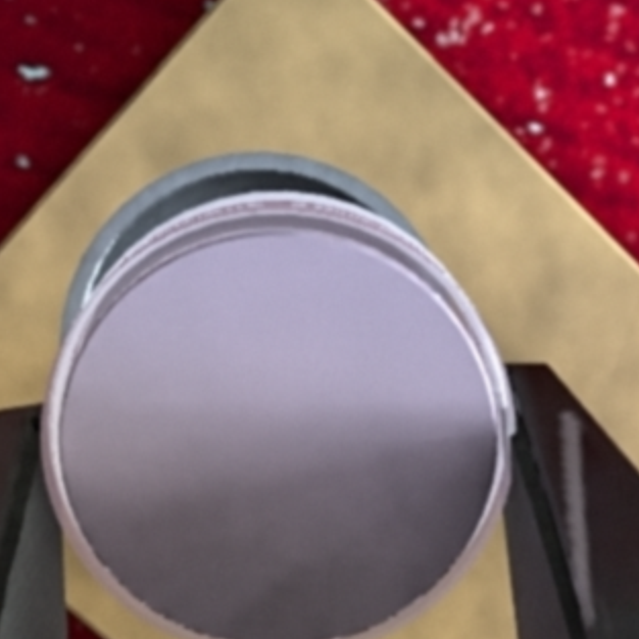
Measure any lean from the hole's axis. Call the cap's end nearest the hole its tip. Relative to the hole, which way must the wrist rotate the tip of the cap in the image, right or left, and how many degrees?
Left, 3 degrees
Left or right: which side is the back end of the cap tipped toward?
Left
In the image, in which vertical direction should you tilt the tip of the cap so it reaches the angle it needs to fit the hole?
Down
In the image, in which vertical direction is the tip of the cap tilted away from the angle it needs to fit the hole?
Up
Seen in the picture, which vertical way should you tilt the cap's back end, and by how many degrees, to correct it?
Up, 4°
